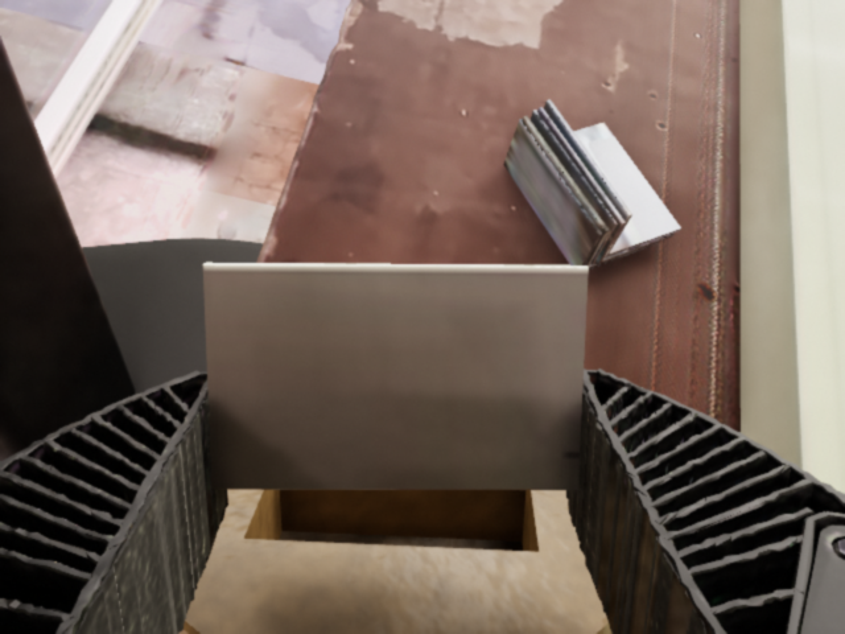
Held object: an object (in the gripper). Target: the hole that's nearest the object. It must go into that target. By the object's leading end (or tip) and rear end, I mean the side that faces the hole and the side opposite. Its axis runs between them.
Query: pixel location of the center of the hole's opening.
(396, 500)

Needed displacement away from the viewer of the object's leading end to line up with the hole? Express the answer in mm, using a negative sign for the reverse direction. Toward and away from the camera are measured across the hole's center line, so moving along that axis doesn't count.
+28

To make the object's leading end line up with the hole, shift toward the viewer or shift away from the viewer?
away

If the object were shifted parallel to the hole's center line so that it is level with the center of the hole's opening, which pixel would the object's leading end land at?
(396, 586)

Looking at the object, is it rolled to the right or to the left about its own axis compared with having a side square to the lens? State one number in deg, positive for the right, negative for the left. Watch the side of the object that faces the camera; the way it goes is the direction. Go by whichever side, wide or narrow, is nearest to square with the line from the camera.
-0.8

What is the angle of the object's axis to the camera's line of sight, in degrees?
69.6°

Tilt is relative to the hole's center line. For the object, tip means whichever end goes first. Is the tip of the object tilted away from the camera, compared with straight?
No

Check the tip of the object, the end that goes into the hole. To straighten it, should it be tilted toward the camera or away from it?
Away from it

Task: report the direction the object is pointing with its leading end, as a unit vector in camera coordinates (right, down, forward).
[-0.01, 0.98, 0.18]

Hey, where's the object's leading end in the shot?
(397, 457)

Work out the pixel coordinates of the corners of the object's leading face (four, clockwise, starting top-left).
(248, 430), (546, 431), (578, 490), (211, 490)

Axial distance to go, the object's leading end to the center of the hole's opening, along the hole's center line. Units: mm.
28 mm

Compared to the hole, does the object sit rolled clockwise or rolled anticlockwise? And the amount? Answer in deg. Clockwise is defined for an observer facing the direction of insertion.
anticlockwise, 3.6°

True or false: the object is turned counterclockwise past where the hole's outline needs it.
True
